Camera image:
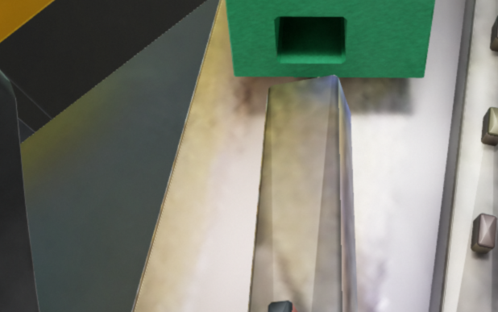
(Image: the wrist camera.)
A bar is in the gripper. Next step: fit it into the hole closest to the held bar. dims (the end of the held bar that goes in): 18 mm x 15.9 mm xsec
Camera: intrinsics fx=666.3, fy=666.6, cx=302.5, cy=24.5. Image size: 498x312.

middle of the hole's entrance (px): [310, 40]
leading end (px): [309, 98]
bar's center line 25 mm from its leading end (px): [307, 181]
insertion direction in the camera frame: [0.03, -0.65, 0.76]
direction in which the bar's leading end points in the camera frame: [0.03, -0.67, 0.75]
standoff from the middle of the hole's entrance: 17.0 mm
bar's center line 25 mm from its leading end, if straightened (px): [308, 180]
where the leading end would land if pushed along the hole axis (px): [311, 52]

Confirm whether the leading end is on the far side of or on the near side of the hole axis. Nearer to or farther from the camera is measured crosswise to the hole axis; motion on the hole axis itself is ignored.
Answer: far side

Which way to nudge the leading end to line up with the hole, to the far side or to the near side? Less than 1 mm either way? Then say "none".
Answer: near side

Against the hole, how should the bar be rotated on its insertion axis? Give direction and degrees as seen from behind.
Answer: Clockwise 14.5°

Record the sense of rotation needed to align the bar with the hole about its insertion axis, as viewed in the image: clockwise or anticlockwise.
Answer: clockwise

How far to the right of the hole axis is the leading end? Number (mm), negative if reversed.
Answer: 0.2

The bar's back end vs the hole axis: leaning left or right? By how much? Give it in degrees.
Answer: 0.0 deg

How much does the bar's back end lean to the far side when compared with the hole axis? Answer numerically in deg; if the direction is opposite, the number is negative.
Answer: 0.9

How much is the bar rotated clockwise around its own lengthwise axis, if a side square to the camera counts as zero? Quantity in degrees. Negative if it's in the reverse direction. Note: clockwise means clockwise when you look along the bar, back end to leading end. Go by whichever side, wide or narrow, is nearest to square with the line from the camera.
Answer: -16.0
